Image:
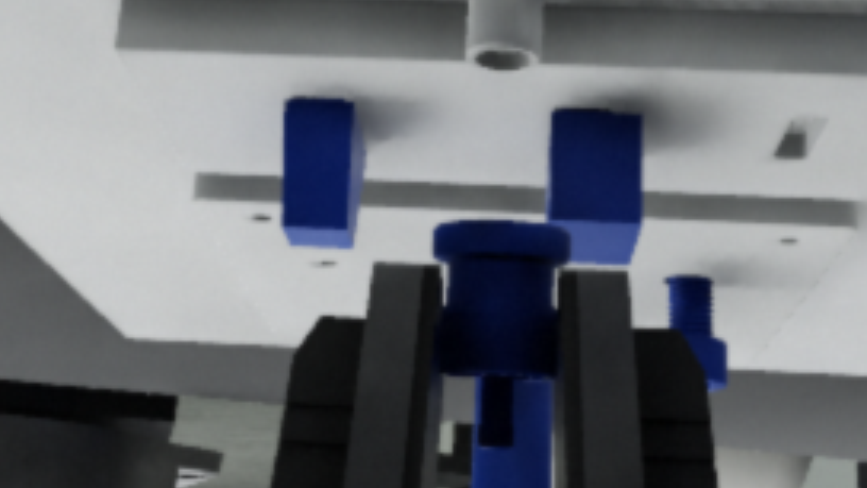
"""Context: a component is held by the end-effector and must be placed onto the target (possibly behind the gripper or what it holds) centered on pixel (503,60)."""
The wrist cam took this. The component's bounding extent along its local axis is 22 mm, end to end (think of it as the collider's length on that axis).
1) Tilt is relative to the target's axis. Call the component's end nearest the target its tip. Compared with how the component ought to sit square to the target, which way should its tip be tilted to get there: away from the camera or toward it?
Away from the camera
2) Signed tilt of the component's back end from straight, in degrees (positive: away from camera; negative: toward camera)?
+9°
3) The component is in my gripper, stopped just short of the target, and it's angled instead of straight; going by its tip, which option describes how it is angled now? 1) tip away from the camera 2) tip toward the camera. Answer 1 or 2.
2
